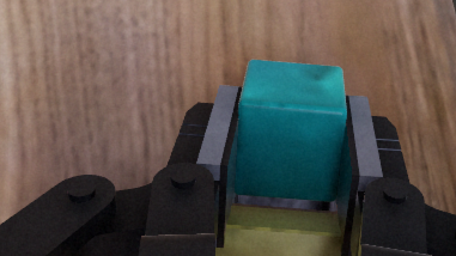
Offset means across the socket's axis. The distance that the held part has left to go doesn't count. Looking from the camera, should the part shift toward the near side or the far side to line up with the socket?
Far side
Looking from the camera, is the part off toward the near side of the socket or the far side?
Near side
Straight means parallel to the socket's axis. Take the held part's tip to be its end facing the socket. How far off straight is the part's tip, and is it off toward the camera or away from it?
21°, away from the camera
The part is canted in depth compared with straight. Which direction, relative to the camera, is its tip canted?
Away from the camera
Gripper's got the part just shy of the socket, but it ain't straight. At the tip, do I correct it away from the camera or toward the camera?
Toward
